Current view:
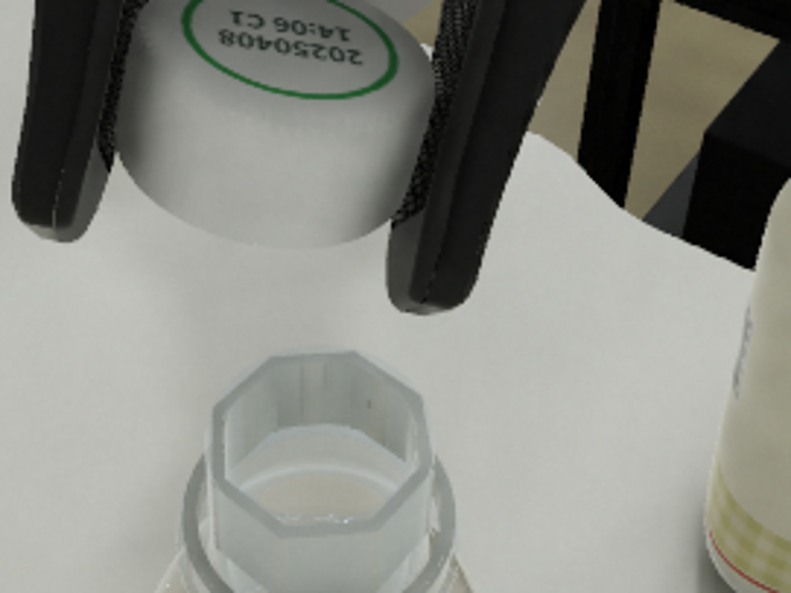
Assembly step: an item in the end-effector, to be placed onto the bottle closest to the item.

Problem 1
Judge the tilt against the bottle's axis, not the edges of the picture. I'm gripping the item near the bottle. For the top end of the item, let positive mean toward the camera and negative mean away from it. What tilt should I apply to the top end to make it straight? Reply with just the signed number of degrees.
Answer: 5
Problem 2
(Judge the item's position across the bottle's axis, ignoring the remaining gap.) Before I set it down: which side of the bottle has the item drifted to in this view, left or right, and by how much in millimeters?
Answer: Left, 6 millimeters
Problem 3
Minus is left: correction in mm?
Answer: 6 mm
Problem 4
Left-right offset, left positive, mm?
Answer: 6 mm
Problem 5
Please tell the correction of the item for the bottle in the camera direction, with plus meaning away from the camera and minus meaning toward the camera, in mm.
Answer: -12 mm
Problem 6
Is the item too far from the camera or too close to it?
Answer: Too far from the camera, by 12 mm.
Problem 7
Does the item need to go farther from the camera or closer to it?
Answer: Closer to the camera, by 12 mm.
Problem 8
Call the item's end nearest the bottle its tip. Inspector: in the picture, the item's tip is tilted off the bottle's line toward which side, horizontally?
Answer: Left
